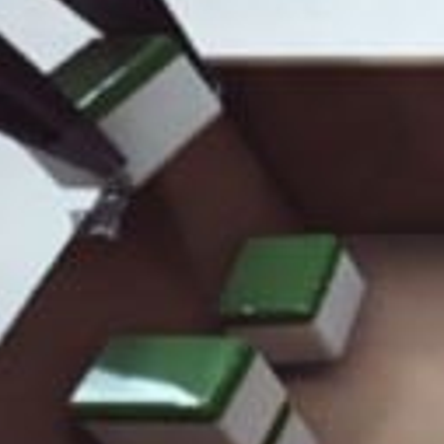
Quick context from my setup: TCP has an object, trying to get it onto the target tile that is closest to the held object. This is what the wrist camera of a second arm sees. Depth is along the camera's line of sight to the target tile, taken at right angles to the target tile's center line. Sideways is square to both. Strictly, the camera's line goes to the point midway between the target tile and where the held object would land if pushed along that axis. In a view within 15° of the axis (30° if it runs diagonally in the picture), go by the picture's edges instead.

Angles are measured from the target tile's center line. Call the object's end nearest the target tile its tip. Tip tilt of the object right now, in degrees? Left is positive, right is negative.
-6°
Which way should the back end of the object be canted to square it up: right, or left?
It should be canted right.
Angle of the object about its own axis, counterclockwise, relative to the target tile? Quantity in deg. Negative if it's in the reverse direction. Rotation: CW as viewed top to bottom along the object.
-21
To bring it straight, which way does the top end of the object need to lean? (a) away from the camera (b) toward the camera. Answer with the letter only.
b
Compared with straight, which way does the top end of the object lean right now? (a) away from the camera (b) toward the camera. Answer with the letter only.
a
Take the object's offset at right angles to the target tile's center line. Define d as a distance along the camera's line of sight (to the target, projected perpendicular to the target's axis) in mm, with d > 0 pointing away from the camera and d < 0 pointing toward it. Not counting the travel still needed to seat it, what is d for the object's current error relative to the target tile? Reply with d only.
-7.8
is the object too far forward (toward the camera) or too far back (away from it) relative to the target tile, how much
too far forward, 7.8 mm
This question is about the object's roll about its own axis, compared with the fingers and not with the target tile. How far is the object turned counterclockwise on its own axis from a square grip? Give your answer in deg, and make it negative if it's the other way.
-12
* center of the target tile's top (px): x=274, y=271
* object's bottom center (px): x=147, y=152
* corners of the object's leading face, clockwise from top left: x=61, y=193, x=157, y=112, x=230, y=111, x=136, y=195
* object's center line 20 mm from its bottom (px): x=86, y=79
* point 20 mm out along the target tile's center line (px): x=236, y=215
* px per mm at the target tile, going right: 3.0
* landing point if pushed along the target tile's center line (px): x=250, y=296
